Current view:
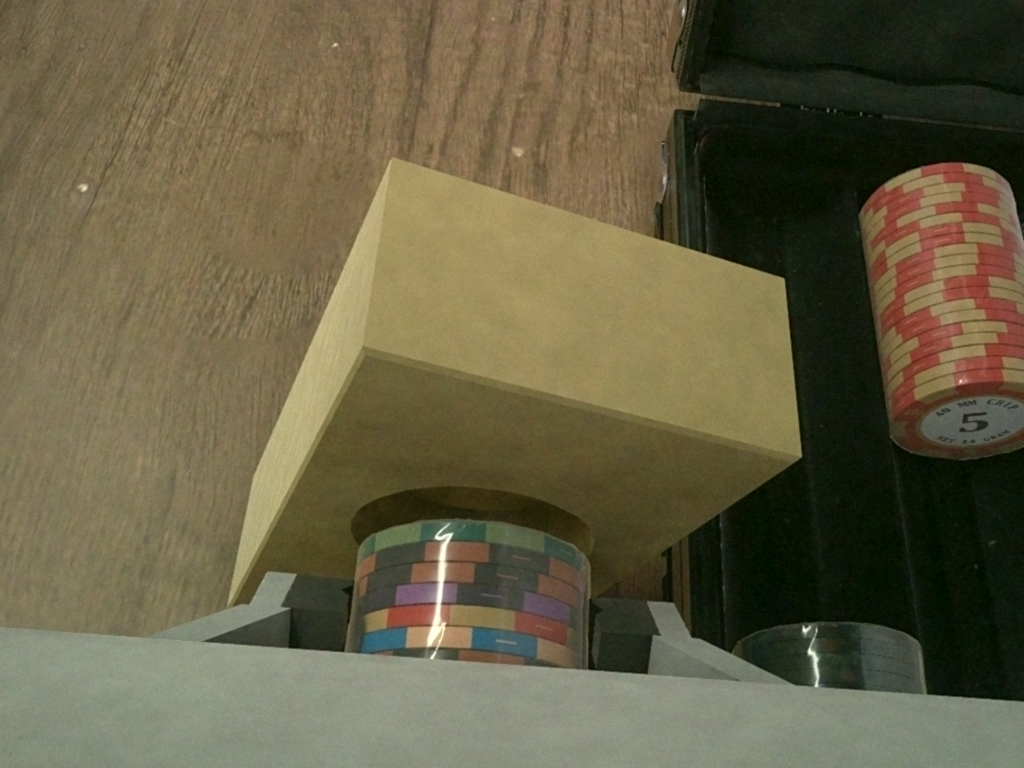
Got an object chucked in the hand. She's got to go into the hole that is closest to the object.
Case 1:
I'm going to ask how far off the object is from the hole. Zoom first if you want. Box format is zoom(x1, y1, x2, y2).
zoom(150, 258, 660, 768)
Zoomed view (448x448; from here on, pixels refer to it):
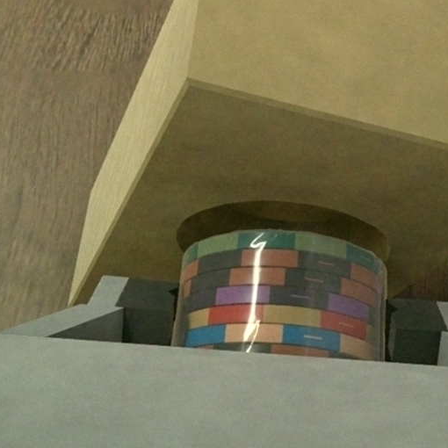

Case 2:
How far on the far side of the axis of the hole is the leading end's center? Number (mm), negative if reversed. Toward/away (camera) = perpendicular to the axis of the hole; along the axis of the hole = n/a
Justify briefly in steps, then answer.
Leading end at [285, 264], hole at [283, 247]
Gap along the axis ≈ 1.6 mm
Pushed straight in, it lands at [285, 256]
Its miss has a component of 9.1 px further from the camera
Scale that way ≈ 1.89 px/mm
Offset = 9.1 / 1.89 = 4.8 mm
So: 4.8

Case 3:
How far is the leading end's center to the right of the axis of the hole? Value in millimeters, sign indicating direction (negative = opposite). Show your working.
Leading end at [285, 264], hole at [283, 247]
Gap along the axis ≈ 1.6 mm
Pushed straight in, it lands at [285, 256]
Its miss has a component of 3.0 px to the right
Scale that way ≈ 5.0 px/mm
Offset = 3.0 / 5.0 = 0.6 mm
So: 0.6

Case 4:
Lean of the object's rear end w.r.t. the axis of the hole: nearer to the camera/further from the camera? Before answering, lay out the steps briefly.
If it were straight, the object would be seen about 69° from end-on
It's seen about 71° from end-on
Its rear end leans 71 - 69 = 2° further from the camera, so its leading end points nearer to the camera
So: further

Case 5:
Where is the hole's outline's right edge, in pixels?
[390, 255]

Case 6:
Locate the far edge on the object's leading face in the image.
[282, 294]

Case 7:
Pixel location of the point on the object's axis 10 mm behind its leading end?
[281, 312]

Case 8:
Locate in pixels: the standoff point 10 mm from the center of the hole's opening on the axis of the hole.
[279, 295]

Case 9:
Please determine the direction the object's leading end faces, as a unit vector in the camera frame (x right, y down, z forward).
[0.06, -0.88, 0.48]

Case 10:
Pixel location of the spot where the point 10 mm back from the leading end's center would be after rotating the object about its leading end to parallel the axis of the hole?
[281, 312]

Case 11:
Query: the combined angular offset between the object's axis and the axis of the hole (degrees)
2
